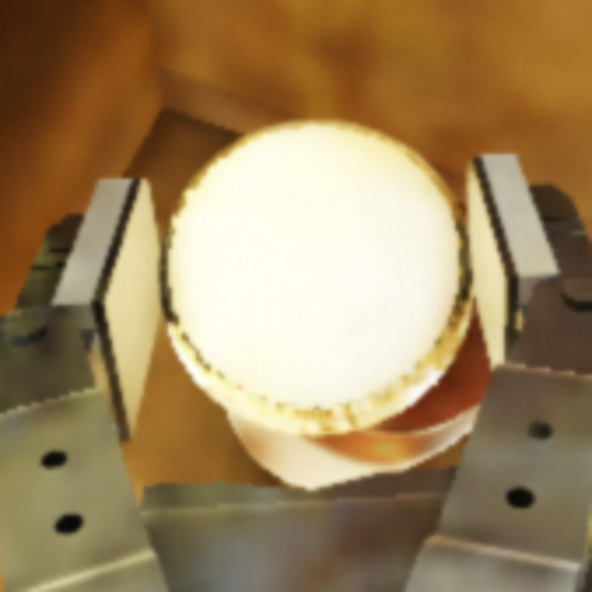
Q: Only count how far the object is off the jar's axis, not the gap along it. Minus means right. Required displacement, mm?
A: -18 mm
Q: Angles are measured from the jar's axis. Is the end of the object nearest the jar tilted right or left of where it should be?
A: right
